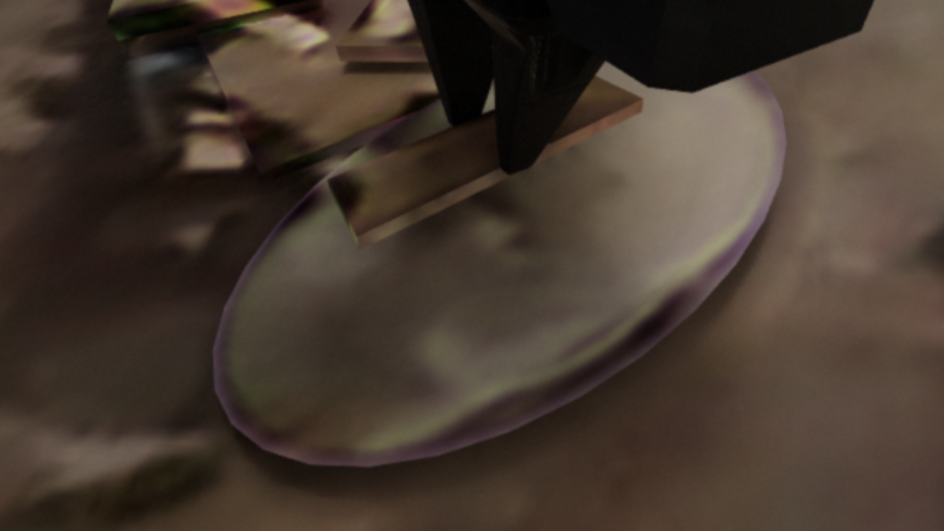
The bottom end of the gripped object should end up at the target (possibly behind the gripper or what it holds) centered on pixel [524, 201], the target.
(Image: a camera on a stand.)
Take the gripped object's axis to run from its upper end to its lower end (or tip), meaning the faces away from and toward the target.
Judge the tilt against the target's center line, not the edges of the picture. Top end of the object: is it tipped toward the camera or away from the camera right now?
away
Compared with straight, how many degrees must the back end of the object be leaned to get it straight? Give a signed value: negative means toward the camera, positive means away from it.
-2.0°
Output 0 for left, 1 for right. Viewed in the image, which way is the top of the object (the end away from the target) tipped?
1
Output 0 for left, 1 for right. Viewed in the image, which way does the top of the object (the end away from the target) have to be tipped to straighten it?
0
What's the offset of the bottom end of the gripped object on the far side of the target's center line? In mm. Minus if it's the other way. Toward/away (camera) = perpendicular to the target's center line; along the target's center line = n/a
4.4
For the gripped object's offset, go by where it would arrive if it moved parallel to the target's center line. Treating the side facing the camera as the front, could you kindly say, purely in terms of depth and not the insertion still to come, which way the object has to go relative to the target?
Toward the front
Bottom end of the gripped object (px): [488, 152]
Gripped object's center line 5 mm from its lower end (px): [487, 141]
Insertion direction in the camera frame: [0.09, 0.64, 0.77]
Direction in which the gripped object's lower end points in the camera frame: [0.04, 0.67, 0.74]
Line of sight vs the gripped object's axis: 52.7°
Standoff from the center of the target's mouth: 20.8 mm
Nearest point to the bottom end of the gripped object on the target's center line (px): [520, 157]
